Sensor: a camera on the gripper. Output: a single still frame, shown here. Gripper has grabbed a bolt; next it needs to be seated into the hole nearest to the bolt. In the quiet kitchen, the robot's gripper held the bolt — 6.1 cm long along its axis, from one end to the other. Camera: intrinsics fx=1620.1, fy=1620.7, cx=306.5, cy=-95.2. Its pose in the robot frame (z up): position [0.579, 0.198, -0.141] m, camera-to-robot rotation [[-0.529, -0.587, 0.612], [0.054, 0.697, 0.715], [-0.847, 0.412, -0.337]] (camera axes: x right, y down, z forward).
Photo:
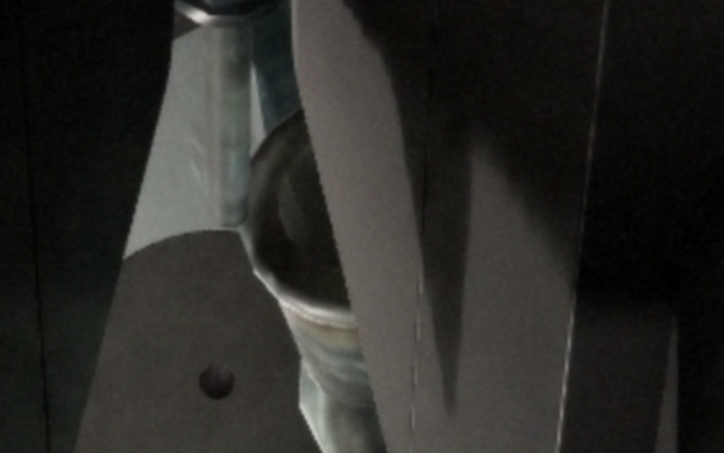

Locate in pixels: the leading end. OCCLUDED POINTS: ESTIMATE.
(229, 211)

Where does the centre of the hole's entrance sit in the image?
(216, 381)

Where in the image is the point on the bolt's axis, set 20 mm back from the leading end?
(228, 138)

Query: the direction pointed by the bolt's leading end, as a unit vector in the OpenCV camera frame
[-0.04, 0.52, 0.86]

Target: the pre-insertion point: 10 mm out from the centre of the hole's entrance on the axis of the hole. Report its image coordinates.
(219, 363)

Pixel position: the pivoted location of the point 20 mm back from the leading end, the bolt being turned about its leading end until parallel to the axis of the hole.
(239, 139)

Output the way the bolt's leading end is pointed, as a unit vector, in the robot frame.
[0.24, 0.97, -0.04]

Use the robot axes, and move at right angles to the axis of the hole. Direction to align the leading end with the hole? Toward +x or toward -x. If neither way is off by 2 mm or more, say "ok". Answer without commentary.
ok

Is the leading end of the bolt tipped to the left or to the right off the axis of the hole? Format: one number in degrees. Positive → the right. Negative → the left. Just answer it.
3

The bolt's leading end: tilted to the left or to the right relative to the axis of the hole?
Right
